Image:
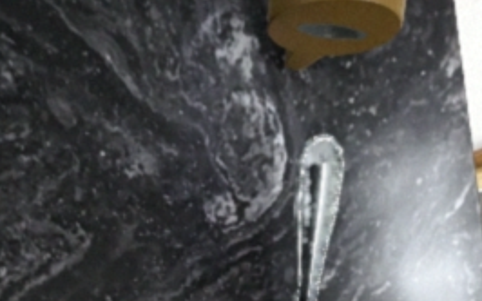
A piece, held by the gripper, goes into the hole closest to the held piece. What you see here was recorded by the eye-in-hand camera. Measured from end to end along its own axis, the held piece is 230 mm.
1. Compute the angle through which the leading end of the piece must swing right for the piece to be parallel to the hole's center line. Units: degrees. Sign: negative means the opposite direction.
-1
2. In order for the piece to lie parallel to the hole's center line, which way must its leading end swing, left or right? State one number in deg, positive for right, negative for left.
-1
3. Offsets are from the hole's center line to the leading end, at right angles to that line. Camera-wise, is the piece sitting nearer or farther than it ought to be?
farther
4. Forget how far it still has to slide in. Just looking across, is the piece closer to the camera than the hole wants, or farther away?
farther away
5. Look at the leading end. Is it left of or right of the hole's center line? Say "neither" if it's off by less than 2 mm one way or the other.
neither
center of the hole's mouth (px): (332, 32)
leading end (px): (324, 133)
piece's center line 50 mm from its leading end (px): (311, 258)
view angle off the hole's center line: 70°
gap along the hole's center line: 32.5 mm
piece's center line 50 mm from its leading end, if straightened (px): (312, 260)
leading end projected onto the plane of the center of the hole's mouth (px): (333, 35)
